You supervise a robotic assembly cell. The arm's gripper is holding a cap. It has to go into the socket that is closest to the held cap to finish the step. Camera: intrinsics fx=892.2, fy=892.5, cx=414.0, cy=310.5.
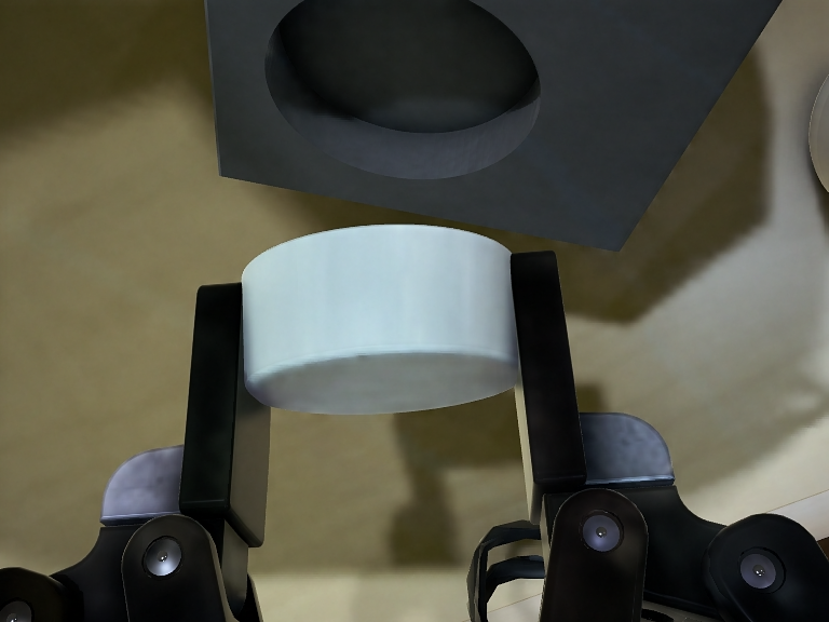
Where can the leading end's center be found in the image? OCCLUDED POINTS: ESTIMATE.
x=380, y=277

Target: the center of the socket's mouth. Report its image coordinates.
x=401, y=93

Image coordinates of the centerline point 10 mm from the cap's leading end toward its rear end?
x=383, y=336

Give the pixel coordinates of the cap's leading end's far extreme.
x=367, y=317

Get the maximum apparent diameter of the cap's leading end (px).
275

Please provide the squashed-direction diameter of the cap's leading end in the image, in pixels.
93

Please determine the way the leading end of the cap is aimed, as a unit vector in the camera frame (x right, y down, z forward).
[-0.07, -0.95, 0.30]

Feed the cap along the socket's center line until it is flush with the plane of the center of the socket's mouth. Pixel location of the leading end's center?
x=402, y=147

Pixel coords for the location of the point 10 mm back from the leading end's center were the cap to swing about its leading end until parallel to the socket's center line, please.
x=370, y=330

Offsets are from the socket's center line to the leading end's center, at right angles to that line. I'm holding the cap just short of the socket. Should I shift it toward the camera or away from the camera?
I should shift it toward the camera.

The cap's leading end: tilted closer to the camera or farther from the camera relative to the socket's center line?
closer

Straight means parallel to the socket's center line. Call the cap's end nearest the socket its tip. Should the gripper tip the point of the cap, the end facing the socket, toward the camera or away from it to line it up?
Away from it
